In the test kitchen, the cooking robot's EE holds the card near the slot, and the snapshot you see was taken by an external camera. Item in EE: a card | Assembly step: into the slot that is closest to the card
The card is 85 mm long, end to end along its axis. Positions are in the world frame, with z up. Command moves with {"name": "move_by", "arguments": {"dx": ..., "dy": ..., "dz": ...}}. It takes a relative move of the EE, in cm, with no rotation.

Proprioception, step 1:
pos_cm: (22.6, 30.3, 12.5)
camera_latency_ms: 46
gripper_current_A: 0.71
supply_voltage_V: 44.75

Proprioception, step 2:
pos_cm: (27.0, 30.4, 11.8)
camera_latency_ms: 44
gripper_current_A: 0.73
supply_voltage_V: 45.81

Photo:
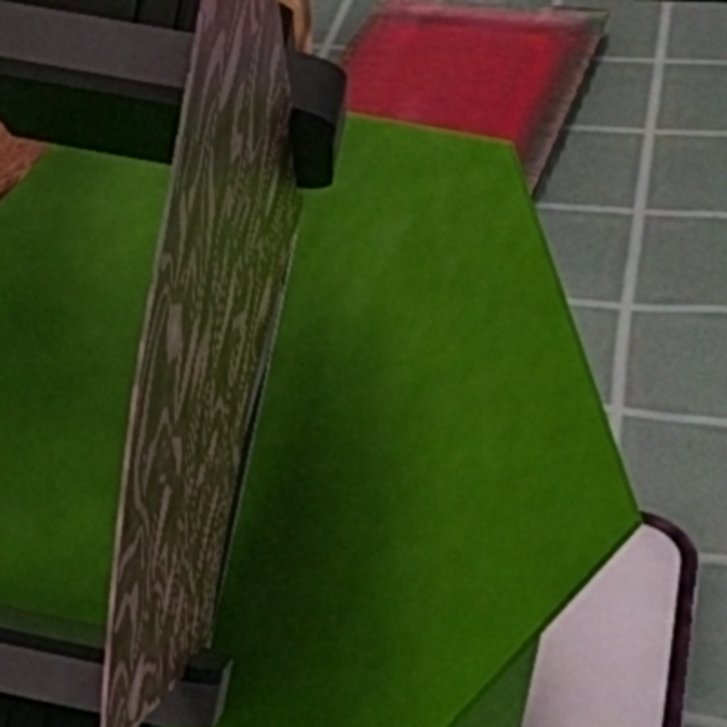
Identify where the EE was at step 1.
(22.6, 30.3, 12.5)

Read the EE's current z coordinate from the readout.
11.8 cm

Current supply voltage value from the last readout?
45.81 V
